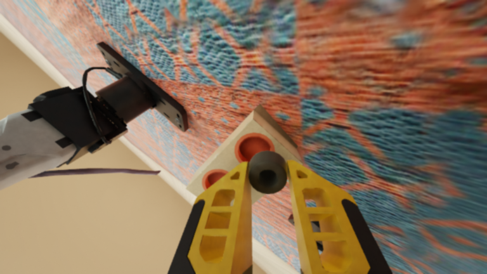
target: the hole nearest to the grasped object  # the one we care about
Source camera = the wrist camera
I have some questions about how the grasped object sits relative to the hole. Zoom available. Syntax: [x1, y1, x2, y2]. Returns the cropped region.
[210, 100, 310, 200]
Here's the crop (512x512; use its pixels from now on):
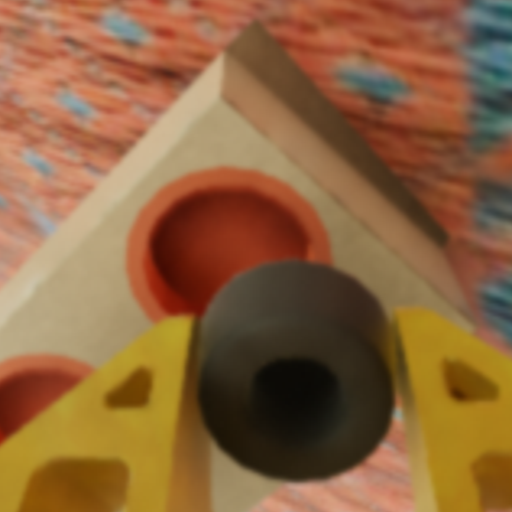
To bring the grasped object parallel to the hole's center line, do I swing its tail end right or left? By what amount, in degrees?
3 degrees right
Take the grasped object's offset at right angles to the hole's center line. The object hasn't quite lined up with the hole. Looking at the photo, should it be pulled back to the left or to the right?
It should be pulled back to the left.
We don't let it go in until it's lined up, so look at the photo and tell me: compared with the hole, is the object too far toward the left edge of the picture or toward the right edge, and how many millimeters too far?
Toward the right edge, 9.3 mm
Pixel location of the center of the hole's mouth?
(227, 264)
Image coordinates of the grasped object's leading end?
(295, 344)
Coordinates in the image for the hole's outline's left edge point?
(143, 266)
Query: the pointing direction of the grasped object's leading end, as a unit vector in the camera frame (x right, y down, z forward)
[0.13, -0.34, 0.93]
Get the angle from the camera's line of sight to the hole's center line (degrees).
27
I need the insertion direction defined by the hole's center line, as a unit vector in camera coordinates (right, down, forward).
[0.08, -0.37, 0.93]
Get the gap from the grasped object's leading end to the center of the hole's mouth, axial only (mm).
23.9
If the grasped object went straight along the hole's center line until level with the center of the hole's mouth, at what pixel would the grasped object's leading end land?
(286, 262)
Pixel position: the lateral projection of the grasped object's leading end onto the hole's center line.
(224, 345)
